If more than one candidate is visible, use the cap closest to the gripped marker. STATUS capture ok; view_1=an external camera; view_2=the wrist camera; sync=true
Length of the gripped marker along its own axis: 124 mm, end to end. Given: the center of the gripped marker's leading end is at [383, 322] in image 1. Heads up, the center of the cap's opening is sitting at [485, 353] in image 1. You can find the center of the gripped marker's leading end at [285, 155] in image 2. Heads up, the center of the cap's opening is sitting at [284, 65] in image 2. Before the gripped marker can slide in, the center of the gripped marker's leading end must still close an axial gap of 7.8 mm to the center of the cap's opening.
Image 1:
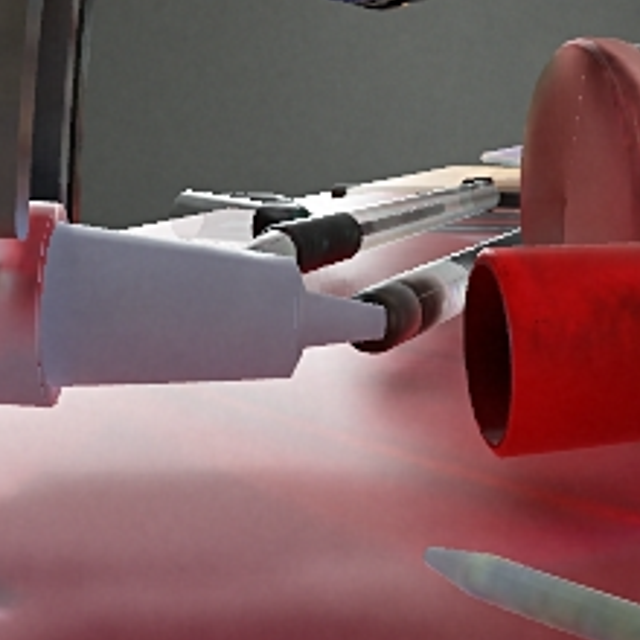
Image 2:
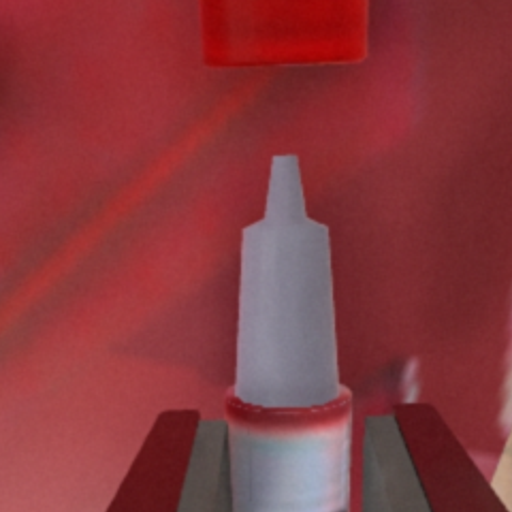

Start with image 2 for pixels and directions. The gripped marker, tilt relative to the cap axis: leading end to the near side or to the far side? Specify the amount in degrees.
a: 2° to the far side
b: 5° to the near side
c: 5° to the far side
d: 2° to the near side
c

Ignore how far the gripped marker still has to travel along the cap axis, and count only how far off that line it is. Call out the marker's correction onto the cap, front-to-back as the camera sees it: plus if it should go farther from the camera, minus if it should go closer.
+2.8 mm
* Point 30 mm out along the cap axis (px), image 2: [289, 361]
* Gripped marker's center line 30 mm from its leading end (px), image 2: [285, 439]
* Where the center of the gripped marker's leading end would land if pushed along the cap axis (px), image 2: [283, 65]
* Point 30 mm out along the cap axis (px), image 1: [86, 371]
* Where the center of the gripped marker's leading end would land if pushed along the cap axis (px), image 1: [483, 317]
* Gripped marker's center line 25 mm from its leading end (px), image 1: [48, 304]
